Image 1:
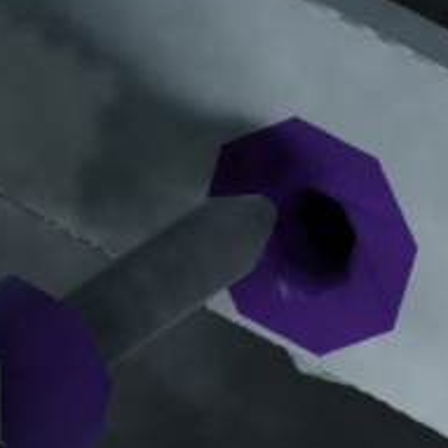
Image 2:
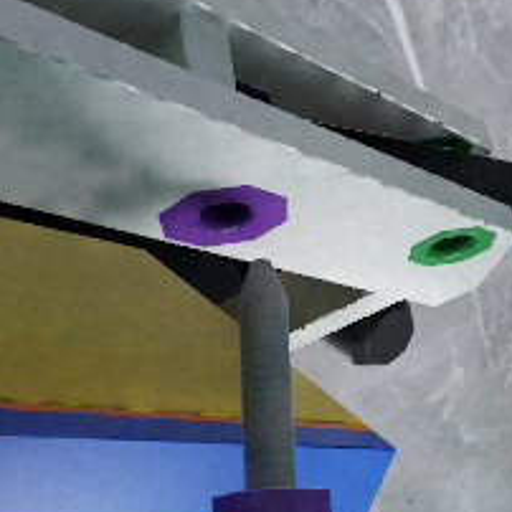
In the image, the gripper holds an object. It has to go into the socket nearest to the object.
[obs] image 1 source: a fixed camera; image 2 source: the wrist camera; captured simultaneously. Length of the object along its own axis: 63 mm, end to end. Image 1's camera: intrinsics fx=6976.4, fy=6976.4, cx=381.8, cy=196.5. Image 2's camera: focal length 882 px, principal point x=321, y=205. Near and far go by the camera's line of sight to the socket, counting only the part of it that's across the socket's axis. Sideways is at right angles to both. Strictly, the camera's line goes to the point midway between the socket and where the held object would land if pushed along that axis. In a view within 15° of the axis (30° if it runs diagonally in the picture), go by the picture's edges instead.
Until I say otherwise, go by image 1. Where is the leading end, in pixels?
x=264, y=210
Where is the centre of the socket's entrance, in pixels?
x=307, y=236
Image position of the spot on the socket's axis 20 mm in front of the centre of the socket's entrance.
x=164, y=327
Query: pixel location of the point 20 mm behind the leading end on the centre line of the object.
x=101, y=320
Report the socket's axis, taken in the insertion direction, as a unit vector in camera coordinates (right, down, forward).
[0.49, -0.31, 0.81]
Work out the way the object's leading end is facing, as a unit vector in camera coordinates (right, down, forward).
[0.55, -0.38, 0.75]
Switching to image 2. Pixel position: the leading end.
x=260, y=260
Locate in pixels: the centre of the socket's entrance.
x=225, y=217
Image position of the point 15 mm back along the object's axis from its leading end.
x=266, y=378
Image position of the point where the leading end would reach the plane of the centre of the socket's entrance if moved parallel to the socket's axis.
x=251, y=200
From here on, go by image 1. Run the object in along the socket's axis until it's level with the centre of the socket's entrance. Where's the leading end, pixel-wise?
x=324, y=172
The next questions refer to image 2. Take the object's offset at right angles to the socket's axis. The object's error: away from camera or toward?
Toward the camera.
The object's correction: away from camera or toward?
Away from the camera.
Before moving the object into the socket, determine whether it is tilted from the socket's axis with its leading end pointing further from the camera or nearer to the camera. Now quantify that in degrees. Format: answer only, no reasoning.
2.5 degrees nearer
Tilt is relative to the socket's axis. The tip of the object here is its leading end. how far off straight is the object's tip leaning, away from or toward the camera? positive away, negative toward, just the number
-2.5°
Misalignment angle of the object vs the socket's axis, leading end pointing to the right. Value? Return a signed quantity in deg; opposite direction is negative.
5.6
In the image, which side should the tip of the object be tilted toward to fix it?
Left
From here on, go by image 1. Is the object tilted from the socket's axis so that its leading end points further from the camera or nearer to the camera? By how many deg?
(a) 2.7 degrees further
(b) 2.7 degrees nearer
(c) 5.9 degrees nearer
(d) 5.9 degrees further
c
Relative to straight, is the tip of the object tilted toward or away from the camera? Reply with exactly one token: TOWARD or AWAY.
TOWARD
